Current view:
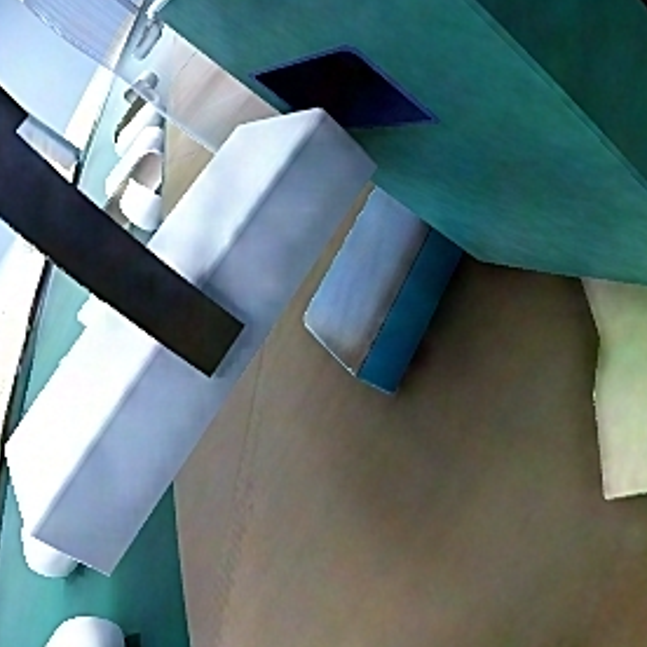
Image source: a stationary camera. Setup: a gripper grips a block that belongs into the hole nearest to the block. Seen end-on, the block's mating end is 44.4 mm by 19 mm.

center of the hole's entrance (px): (332, 95)
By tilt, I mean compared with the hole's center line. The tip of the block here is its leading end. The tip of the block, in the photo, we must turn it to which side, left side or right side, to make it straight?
left
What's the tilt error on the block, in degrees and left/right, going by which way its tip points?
5° right
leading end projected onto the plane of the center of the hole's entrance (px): (319, 112)
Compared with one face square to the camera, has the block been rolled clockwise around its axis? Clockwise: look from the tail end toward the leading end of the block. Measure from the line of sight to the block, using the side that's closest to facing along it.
yes
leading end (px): (303, 140)
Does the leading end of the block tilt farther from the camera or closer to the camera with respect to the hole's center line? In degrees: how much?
7° farther
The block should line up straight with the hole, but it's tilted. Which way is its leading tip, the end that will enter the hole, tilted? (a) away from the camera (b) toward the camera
a
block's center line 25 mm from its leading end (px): (244, 221)
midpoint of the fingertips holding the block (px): (182, 327)
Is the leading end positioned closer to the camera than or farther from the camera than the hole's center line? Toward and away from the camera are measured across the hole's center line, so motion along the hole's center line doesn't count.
farther
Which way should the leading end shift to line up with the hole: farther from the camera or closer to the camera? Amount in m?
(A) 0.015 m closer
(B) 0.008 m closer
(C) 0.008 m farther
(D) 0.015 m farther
A
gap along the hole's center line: 0.008 m
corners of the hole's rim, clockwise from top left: (252, 76), (349, 48), (432, 119), (320, 128)
